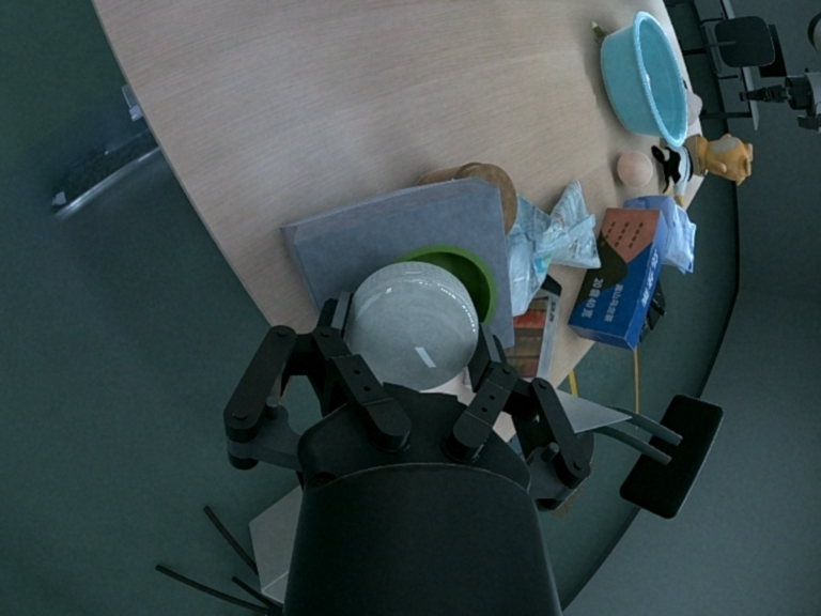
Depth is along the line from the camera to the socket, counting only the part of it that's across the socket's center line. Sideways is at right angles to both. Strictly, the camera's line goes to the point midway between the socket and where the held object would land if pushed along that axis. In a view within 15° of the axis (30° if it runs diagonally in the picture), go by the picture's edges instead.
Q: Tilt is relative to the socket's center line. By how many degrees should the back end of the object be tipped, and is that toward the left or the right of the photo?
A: 8°, toward the right.
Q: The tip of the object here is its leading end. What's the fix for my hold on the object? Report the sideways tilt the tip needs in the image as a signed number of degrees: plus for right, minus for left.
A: -8°
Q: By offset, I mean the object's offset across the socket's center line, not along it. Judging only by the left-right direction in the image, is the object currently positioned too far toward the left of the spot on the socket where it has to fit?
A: Yes
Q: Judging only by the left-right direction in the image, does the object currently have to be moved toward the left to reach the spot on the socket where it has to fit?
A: No
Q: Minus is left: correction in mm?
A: 15.3 mm
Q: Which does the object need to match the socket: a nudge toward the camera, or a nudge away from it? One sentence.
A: It needs a nudge away from the camera.
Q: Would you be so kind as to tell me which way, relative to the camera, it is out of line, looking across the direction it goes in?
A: Toward the camera
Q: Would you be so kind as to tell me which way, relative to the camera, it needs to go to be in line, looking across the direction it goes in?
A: Away from the camera
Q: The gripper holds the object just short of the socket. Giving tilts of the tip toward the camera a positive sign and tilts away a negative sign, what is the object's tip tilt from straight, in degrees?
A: -6°
